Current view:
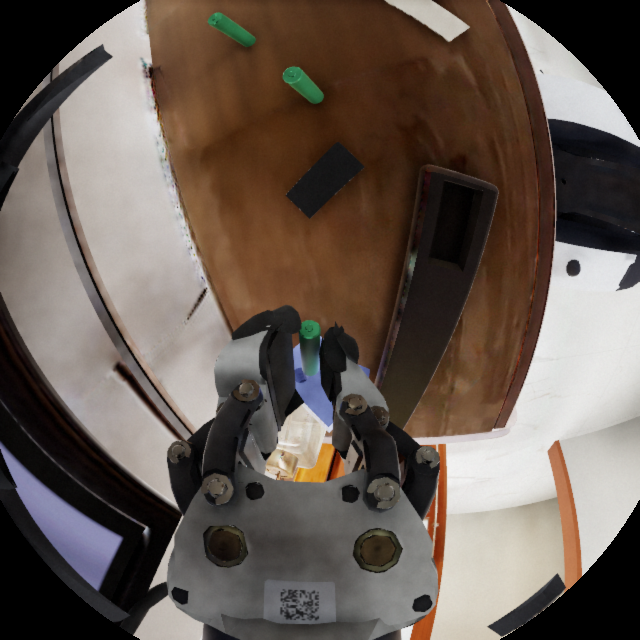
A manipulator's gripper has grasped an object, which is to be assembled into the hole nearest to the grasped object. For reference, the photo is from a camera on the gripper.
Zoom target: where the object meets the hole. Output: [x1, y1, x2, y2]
[260, 320, 360, 420]
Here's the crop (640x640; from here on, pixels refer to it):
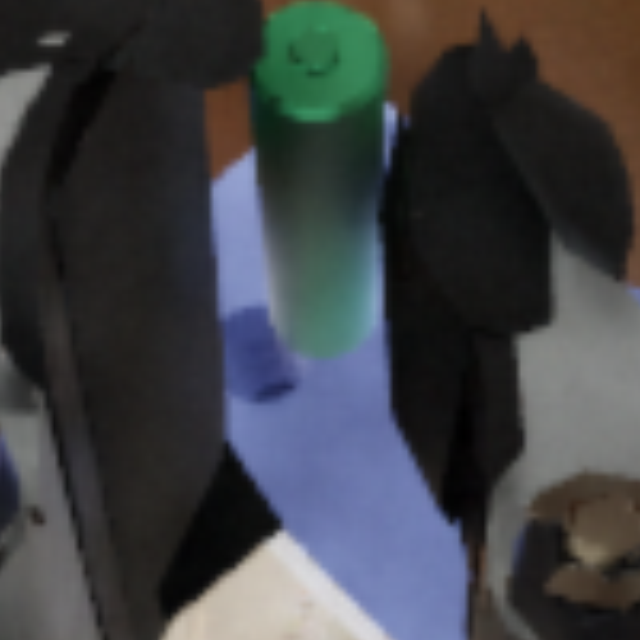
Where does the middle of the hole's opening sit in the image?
(258, 353)
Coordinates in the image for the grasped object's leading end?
(323, 311)
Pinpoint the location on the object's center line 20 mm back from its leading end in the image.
(320, 212)
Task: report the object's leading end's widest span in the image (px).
108
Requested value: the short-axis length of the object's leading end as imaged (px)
97
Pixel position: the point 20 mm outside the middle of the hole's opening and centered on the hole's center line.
(234, 285)
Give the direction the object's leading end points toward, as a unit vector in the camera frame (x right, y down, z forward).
[-0.02, 0.58, 0.82]
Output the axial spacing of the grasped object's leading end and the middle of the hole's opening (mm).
18.3
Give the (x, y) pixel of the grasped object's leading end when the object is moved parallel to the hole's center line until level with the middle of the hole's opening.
(337, 371)
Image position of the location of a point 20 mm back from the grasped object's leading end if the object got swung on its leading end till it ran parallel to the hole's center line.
(303, 228)
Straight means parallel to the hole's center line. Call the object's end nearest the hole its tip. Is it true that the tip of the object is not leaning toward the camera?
No
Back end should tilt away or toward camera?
toward
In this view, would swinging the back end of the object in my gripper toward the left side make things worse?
No
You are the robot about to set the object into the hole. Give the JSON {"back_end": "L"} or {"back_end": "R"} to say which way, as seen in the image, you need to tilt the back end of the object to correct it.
{"back_end": "L"}
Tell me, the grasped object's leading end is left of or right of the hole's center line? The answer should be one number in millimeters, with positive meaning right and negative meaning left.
7.3
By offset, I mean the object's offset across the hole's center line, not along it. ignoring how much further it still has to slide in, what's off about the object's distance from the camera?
it's too close
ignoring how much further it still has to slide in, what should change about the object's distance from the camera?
make it farther
